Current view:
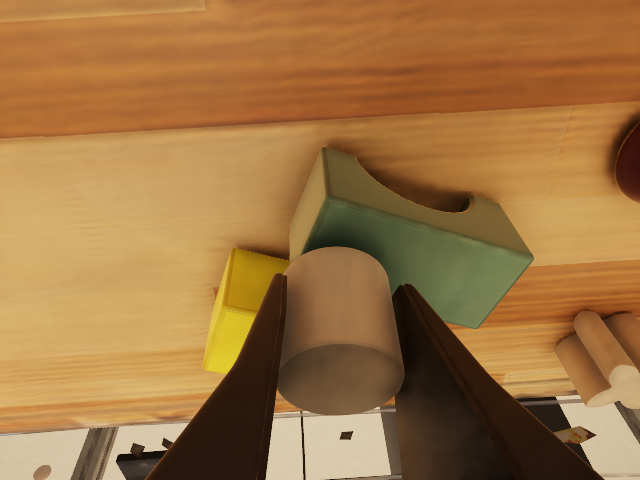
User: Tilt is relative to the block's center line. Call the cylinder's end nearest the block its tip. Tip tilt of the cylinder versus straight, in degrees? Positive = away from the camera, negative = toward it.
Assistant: -3.2°

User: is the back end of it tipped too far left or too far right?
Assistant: left

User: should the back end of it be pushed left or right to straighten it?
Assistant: right

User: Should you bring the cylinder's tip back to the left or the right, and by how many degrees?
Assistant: The left, 2.7°

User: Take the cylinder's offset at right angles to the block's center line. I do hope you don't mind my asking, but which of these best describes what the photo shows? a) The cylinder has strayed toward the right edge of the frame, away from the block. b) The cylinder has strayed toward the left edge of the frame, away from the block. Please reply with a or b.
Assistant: b

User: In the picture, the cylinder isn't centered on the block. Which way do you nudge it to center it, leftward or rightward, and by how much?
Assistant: Rightward, 21.1 mm
